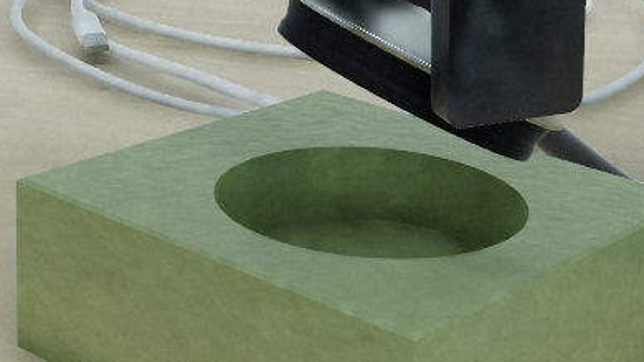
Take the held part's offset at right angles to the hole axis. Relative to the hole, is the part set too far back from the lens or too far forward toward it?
Too far forward toward the lens, 12 mm.

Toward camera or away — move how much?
12 mm away from the camera.

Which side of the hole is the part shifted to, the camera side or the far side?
The camera side, 12 mm.

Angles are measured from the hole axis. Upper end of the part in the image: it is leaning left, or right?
right

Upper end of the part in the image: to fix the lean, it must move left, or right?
left

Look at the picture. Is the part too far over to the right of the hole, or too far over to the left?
right

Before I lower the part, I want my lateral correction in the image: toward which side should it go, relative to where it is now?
The left.

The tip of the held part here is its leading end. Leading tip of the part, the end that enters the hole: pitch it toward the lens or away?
Away

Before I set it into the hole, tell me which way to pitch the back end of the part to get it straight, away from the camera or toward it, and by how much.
Toward the camera by 11°

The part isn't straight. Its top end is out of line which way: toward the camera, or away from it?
away
